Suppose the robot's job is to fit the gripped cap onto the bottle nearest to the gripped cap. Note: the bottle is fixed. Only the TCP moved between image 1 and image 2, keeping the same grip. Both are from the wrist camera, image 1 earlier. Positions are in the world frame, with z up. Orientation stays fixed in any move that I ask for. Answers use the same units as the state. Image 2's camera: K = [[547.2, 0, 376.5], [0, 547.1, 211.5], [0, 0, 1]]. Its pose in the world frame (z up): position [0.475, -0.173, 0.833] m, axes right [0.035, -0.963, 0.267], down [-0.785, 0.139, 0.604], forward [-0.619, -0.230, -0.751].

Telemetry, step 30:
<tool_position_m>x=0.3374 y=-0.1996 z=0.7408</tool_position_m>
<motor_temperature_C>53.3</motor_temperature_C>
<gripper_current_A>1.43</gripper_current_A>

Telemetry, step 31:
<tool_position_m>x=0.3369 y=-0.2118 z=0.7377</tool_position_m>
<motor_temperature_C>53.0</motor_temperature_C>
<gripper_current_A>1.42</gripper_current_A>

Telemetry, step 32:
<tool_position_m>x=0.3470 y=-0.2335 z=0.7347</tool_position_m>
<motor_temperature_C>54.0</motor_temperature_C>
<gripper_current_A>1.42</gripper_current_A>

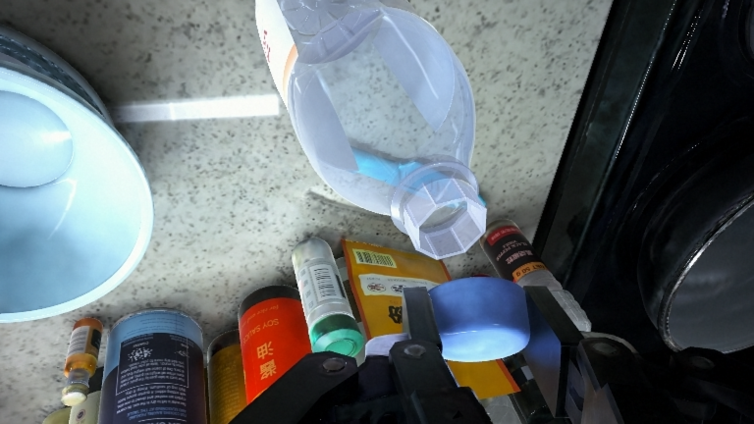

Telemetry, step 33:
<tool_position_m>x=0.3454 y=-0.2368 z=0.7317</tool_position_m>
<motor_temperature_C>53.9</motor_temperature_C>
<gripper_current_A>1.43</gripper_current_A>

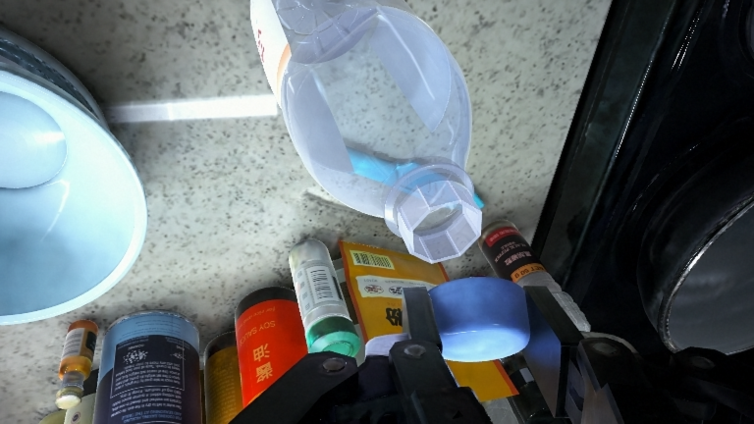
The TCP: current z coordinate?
0.7317 m
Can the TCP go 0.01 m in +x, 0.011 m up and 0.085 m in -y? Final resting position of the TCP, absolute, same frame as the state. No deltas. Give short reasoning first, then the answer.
Now at x=0.3454 y=-0.2368 z=0.7317
Move by x=0.0100 y=-0.0850 z=0.0110
x: 0.3454 + 0.0100 = 0.3554
y: -0.2368 - 0.0850 = -0.3218
z: 0.7317 + 0.0110 = 0.7427
Final answer: x=0.3554 y=-0.3218 z=0.7427
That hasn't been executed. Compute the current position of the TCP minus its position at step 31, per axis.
x=0.0085 y=-0.0250 z=-0.0060
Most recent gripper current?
1.43 A
